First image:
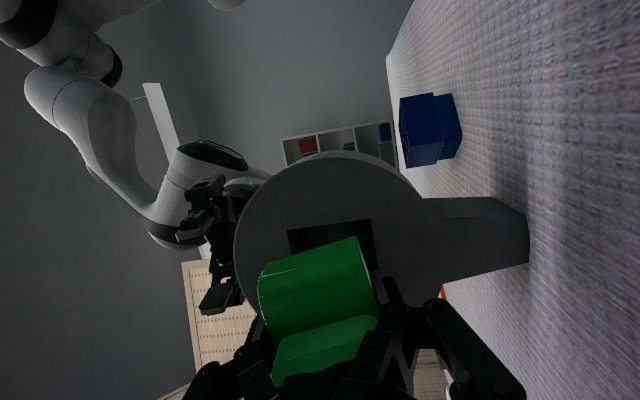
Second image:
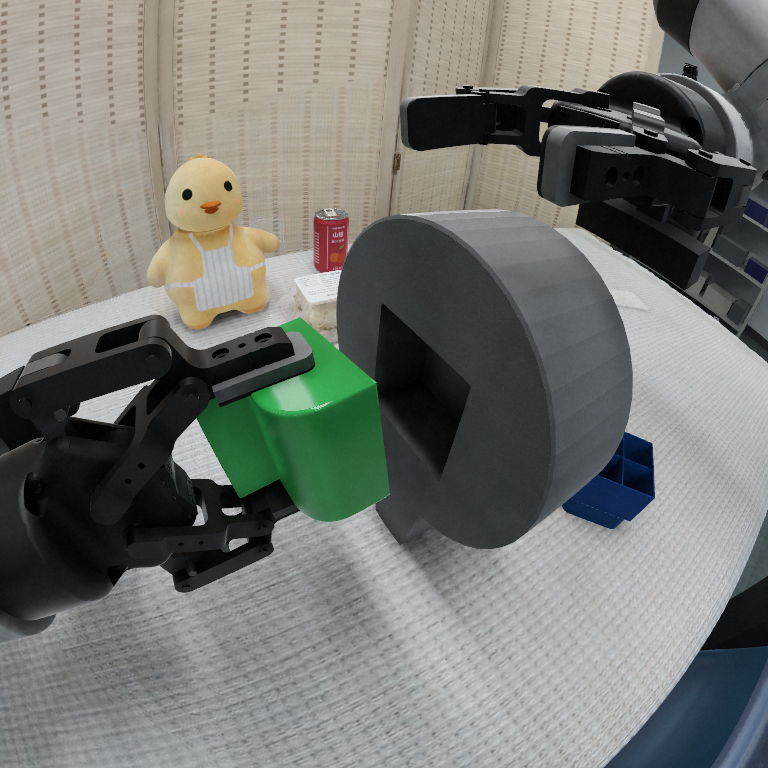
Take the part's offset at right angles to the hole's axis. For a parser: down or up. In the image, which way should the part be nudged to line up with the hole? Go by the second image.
down
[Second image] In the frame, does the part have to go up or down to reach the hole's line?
It has to go down in the frame.
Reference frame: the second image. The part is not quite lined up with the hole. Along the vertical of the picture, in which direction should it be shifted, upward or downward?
Downward
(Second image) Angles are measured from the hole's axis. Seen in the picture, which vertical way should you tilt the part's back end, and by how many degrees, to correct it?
Up, 6°
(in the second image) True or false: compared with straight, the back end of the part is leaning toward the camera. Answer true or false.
false
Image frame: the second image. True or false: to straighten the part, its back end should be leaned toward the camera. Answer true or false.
true
